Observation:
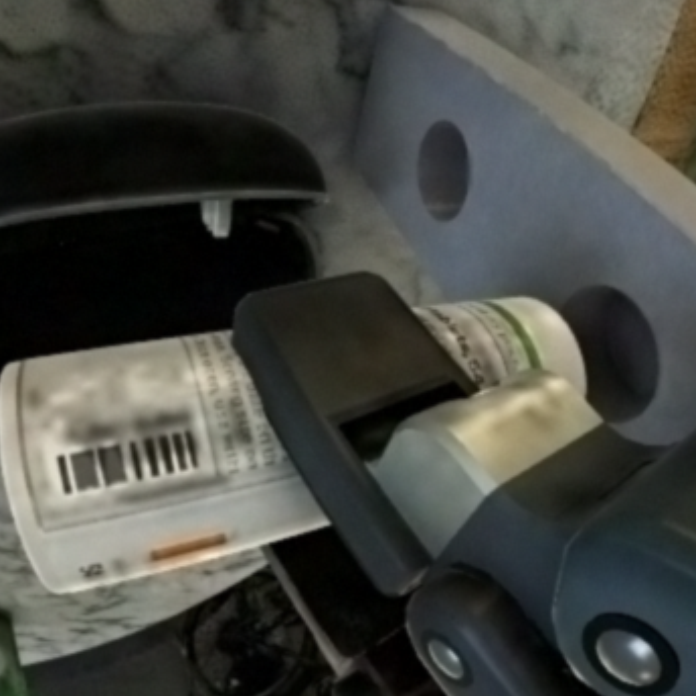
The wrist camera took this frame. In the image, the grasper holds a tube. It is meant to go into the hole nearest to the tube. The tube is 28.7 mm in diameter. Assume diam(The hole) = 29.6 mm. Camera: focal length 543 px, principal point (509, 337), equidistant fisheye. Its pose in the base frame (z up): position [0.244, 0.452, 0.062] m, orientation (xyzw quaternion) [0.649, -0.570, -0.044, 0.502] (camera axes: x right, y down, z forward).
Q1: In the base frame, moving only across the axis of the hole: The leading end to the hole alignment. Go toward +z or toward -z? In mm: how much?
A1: +z, 0.3 mm
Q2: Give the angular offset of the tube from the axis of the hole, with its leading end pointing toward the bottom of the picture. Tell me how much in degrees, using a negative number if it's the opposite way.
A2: 2
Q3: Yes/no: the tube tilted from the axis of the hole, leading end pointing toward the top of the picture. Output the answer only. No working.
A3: no
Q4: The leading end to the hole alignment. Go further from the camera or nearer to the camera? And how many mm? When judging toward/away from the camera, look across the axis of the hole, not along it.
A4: further, 0.2 mm
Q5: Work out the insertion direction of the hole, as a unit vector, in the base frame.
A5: [0.04, -1.00, 0.00]
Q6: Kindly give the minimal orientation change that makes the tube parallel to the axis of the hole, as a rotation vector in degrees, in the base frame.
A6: [-2, 0, 7]
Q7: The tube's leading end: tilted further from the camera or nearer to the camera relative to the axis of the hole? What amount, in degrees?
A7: further, 7°
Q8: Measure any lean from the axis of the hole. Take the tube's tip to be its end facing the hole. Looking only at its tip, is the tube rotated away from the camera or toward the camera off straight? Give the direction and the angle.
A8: Away from the camera, 7°
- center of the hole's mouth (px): (602, 355)
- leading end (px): (526, 374)
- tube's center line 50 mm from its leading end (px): (256, 434)
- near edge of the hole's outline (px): (655, 340)
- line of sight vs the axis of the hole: 46°
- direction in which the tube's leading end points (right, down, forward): [0.74, -0.12, 0.67]
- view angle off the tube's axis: 47°
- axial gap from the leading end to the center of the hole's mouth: 20.3 mm
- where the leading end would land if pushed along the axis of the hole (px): (602, 352)
